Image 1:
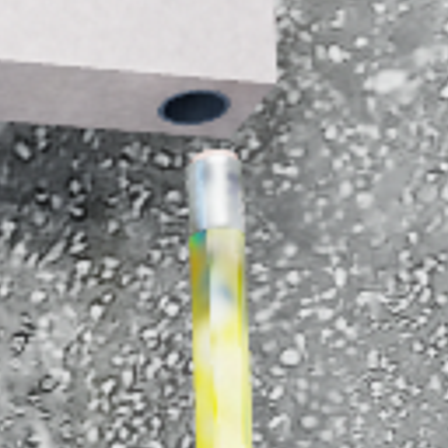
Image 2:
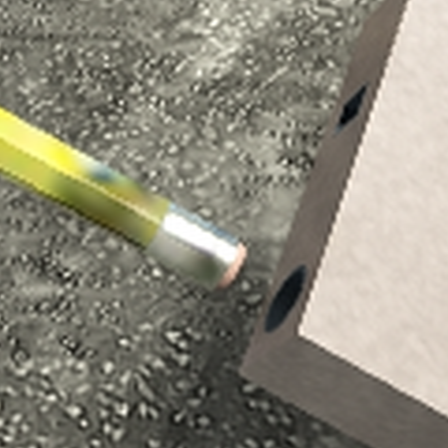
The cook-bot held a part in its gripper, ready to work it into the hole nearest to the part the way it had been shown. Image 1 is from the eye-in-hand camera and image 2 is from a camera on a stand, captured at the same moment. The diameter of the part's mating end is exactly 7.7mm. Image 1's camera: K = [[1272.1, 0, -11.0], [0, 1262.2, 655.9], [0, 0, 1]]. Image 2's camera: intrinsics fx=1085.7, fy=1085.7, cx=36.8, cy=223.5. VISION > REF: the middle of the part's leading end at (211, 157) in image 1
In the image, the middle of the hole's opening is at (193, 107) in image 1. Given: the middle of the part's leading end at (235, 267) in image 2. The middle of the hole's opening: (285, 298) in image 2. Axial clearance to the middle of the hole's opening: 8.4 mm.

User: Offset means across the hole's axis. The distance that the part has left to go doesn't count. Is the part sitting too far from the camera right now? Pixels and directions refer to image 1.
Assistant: No
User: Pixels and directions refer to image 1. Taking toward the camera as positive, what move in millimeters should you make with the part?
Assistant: -2.0 mm
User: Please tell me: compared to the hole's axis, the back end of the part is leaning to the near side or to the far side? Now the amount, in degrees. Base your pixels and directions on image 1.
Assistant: 1 degree to the far side
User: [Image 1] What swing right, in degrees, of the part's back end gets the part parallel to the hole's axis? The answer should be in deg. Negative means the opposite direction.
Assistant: 0
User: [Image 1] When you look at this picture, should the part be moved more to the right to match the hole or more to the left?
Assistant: left
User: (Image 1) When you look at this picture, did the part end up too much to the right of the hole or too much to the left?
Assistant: right
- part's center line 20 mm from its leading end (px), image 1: (216, 297)
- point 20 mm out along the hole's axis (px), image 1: (199, 244)
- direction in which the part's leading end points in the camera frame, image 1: [-0.02, -1.00, 0.05]
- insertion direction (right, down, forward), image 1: [-0.03, -1.00, 0.07]
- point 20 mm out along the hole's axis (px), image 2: (151, 224)
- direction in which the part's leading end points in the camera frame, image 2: [0.88, 0.48, 0.04]
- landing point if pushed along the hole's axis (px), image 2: (292, 299)
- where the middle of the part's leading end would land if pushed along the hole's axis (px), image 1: (208, 99)
